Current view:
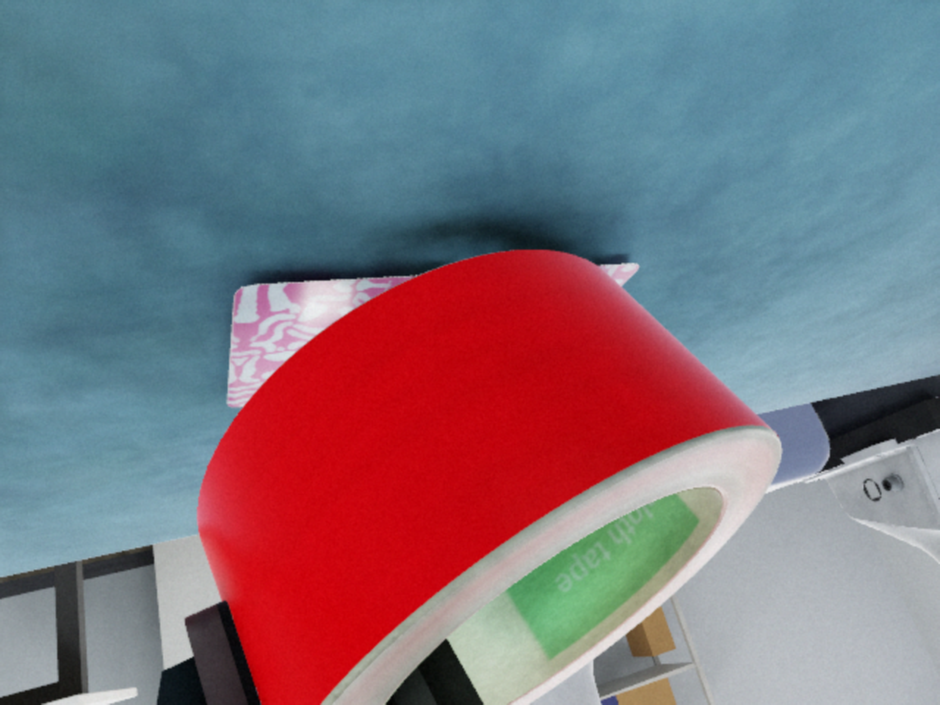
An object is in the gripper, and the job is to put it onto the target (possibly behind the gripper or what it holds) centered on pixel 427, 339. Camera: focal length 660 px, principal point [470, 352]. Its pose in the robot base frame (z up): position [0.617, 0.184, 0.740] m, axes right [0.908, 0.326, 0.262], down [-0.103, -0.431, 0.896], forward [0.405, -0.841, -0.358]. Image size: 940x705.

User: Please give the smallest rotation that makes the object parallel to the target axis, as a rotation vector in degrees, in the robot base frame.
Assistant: [21, -10, 0]
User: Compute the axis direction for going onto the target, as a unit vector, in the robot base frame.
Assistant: [0.00, 0.00, -1.00]
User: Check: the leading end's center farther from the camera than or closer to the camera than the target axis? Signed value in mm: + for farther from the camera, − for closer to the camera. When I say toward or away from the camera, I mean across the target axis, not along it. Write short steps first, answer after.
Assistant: Leading end at [439, 442], target at [427, 339]
Gap along the axis ≈ 25.4 mm
Pushed straight on, it lands at [412, 337]
Its miss has a component of 5.0 px closer to the camera
Scale that way ≈ 1.71 px/mm
Offset = 5.0 / 1.71 = 2.9 mm
So: -2.9
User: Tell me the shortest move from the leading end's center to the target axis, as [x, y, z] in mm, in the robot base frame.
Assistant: [4.2, -1.5, 0.0]
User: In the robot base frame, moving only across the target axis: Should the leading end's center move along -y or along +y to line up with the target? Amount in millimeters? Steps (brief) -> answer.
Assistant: Move right ≈ 3.3 mm, along [0.93, 0.37, 0.00]
Move farther from the camera ≈ 3.0 mm, along [0.37, -0.93, 0.00]
y: 3.3 × 0.37 + 3.0 × -0.93 = -1.6 mm
So: -y, 1.6 mm
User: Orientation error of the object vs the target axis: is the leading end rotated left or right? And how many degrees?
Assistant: left, 16°
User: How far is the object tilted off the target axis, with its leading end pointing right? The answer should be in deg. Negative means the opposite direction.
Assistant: -16
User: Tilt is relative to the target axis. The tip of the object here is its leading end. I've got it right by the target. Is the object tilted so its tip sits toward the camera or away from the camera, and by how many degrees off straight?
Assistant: Tip away from the camera, 16°
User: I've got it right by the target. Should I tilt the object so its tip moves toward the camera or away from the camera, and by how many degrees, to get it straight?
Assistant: Tip toward the camera, 16°
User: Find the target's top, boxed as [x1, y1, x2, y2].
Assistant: [227, 263, 643, 408]
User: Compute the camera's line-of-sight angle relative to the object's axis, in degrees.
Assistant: 61°
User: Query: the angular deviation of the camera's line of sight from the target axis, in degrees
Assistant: 67°
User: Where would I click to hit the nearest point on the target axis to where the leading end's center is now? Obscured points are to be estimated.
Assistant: [454, 441]
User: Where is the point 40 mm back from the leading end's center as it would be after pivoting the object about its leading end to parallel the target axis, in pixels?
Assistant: [489, 636]
